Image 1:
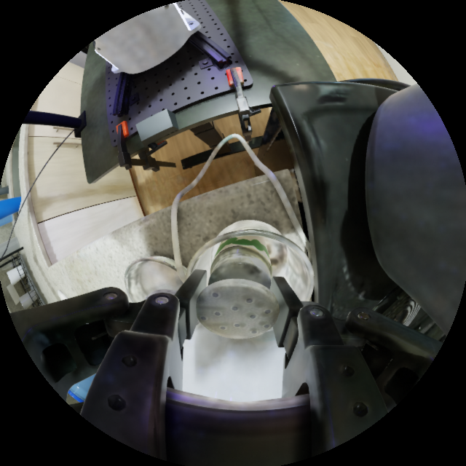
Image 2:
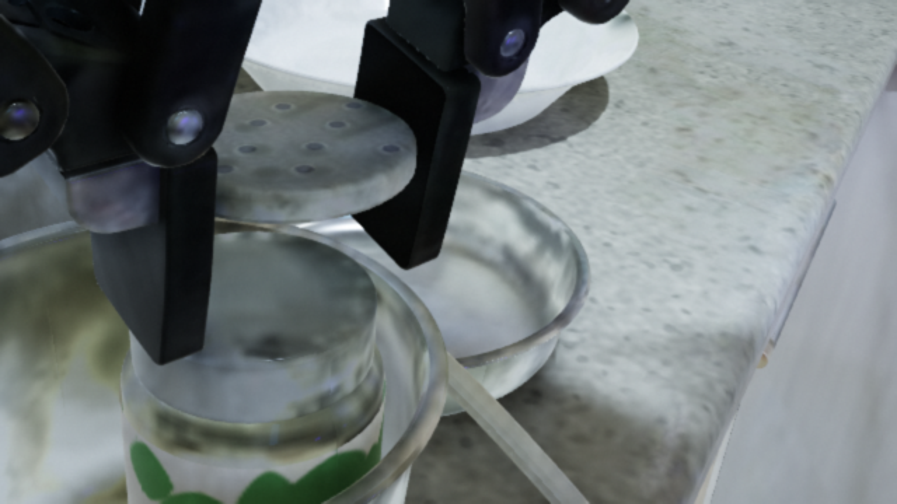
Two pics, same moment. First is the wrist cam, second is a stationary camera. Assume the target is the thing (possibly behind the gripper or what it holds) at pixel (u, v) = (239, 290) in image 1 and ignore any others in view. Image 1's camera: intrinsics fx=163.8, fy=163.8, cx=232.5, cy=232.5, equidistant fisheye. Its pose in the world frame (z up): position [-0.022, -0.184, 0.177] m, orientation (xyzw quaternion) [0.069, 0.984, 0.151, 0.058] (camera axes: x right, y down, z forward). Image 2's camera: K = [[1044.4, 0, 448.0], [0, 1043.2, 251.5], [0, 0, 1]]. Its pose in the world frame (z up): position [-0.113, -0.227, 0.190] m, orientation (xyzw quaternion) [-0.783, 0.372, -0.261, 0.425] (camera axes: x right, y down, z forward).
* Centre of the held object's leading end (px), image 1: (237, 309)
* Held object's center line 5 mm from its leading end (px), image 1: (236, 317)
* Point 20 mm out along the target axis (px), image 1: (237, 312)
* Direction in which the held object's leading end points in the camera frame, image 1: [0.07, -0.35, 0.93]
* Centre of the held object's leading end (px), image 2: (285, 166)
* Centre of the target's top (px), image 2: (255, 288)
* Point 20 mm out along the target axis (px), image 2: (255, 181)
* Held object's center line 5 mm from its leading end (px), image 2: (284, 135)
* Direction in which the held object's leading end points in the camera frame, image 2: [-0.05, 0.87, 0.49]
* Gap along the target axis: 26.0 mm
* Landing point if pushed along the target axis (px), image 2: (283, 310)
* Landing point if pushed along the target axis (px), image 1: (240, 279)

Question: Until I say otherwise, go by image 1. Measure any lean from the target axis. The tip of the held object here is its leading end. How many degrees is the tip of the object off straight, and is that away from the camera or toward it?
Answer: 3°, toward the camera

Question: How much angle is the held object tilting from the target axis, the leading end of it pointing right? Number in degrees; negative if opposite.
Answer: -1

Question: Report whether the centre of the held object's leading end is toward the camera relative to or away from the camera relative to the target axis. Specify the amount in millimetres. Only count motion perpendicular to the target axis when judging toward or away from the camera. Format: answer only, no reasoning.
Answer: 8.1 mm toward

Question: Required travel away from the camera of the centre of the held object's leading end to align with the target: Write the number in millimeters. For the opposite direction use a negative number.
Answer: 8.1
